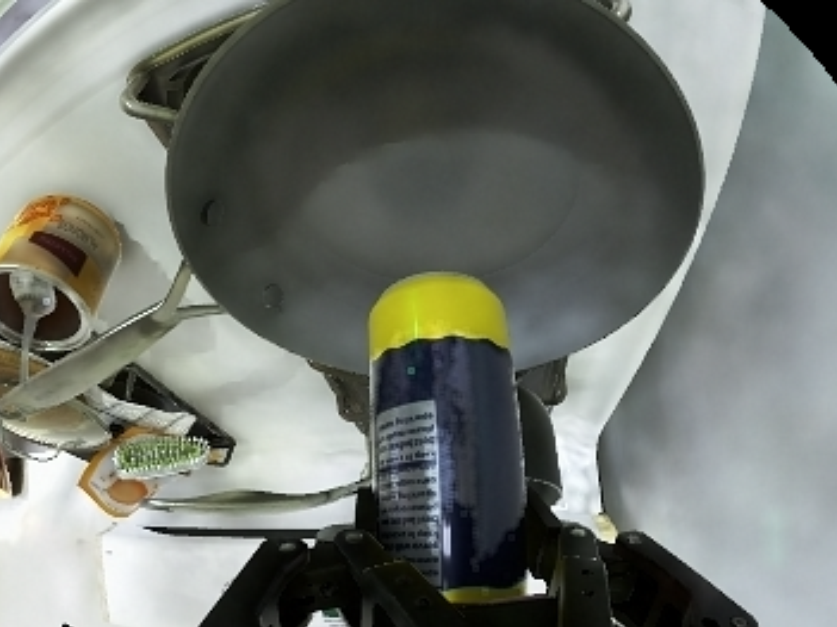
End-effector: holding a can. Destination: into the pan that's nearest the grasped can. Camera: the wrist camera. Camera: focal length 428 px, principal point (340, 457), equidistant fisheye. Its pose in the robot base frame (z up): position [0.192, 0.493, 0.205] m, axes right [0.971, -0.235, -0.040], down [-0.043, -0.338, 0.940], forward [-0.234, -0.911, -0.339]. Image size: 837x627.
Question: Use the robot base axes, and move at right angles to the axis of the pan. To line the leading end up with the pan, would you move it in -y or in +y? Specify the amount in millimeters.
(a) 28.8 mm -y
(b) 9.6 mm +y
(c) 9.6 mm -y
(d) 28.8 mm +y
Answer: d
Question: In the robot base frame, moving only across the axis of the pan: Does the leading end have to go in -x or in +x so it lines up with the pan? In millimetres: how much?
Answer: +x, 7.4 mm
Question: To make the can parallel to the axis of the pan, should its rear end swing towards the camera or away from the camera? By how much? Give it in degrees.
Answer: Towards, 10 deg
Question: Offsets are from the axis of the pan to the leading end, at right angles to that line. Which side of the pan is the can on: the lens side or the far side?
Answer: the far side
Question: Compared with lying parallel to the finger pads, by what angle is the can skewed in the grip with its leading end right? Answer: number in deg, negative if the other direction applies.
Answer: -1
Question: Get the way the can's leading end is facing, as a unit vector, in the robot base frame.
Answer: [-0.01, 0.17, -0.99]
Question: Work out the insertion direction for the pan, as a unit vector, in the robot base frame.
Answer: [0.00, 0.00, -1.00]
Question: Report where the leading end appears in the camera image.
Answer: (435, 302)
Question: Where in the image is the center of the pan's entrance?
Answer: (449, 245)
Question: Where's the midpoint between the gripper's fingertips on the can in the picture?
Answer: (441, 508)
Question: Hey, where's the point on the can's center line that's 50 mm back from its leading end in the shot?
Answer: (445, 416)
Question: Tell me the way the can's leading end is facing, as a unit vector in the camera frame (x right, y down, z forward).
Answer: [-0.01, -0.98, 0.18]
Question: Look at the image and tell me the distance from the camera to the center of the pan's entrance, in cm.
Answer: 16.7 cm
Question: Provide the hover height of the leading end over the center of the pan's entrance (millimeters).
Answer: 3.7 mm
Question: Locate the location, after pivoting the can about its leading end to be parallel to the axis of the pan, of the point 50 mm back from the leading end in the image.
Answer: (444, 408)
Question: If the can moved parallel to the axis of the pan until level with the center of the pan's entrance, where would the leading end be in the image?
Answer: (434, 296)
